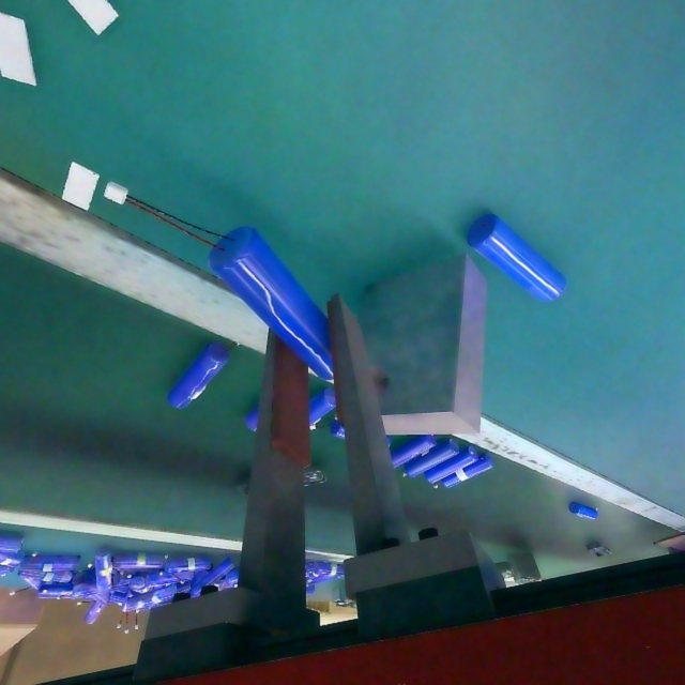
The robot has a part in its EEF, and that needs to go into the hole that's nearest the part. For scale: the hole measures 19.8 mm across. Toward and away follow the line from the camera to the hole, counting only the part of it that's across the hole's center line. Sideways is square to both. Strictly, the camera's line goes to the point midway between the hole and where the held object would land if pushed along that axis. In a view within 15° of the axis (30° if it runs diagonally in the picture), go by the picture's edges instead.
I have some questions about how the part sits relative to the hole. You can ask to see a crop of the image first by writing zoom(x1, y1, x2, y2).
zoom(140, 200, 440, 500)
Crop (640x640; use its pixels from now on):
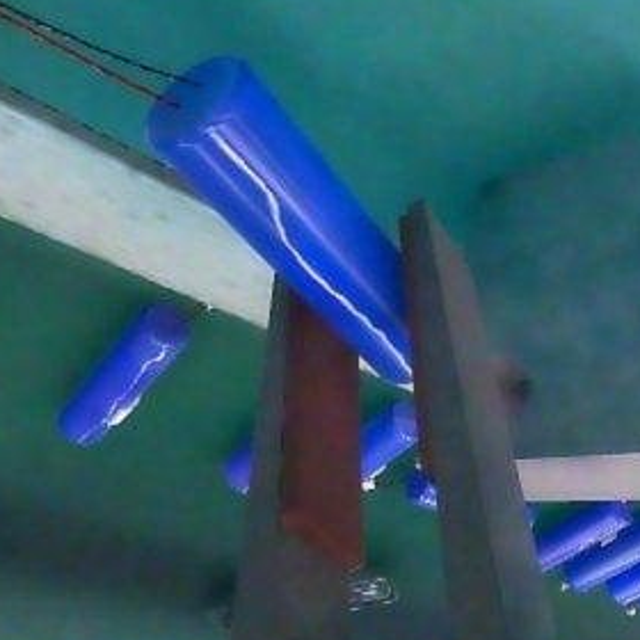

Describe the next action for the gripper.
Swing the part's tail end 10 degrees toward the bottom of the picture and 7 degrees further from the camera, pivoting on its leading end. Move the part 1 mm toward the top of the picture and 2 mm further from the camera. Then guide it straight in.

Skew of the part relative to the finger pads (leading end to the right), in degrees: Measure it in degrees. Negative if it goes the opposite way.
1

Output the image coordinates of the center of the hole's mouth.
(491, 394)

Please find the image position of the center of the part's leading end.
(416, 346)

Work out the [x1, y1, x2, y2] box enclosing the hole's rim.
[454, 353, 529, 437]

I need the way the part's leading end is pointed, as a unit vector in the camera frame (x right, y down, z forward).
[0.46, 0.56, 0.69]

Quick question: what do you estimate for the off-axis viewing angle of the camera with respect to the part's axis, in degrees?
45 degrees

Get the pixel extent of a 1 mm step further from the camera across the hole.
3.3

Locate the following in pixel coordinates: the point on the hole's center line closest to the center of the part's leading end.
(411, 339)

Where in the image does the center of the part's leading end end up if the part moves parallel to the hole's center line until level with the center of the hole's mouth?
(496, 401)

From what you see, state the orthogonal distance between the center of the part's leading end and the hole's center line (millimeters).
3 mm
